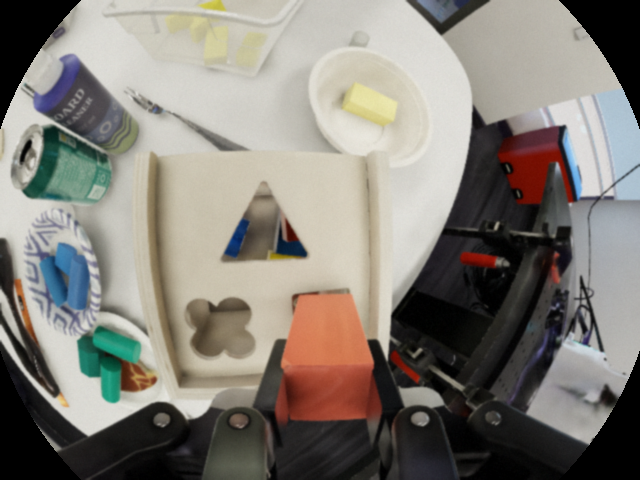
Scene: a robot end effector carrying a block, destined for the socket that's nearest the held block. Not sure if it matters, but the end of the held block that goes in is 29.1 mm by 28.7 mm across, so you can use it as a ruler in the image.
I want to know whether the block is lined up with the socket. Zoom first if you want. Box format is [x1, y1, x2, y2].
[250, 240, 440, 430]
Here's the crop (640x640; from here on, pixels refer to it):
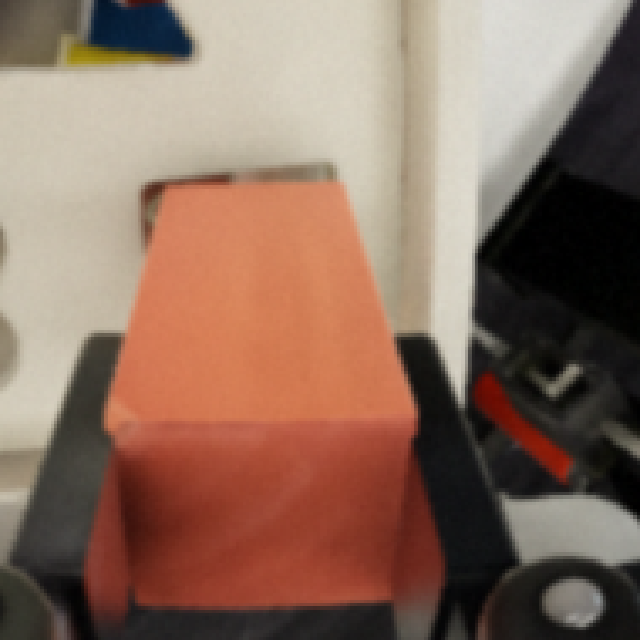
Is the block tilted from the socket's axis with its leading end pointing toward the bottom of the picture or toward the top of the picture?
up
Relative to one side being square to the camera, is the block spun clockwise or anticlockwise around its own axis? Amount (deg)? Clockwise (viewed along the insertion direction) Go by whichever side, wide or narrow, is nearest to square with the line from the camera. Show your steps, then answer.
Across its leading end, its midline runs from [169, 263] to [343, 257]
Square to the camera, that would run from [169, 263] to [343, 256]
So it's rolled about 0°
Answer: 0°
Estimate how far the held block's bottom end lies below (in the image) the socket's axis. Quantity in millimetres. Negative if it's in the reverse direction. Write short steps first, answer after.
Leading end at [257, 261], socket at [244, 266]
Gap along the axis ≈ 7.8 mm
Pushed straight in, it lands at [242, 245]
Its miss has a component of 21.5 px toward the top of the picture
Scale that way ≈ 5.23 px/mm
Offset = 21.5 / 5.23 = 4.1 mm
Answer: -4.1
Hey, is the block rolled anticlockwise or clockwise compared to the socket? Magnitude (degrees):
1° anticlockwise
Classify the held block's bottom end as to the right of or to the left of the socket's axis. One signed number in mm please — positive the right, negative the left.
-0.4
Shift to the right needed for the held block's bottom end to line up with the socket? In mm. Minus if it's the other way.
0.4
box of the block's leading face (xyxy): [164, 176, 344, 335]
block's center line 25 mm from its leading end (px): [260, 344]
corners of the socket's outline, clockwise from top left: [140, 183], [336, 160], [335, 334], [153, 366]
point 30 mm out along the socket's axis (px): [308, 342]
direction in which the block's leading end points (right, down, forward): [0.01, -0.15, 0.99]
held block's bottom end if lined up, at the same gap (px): [259, 283]
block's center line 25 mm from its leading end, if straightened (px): [314, 325]
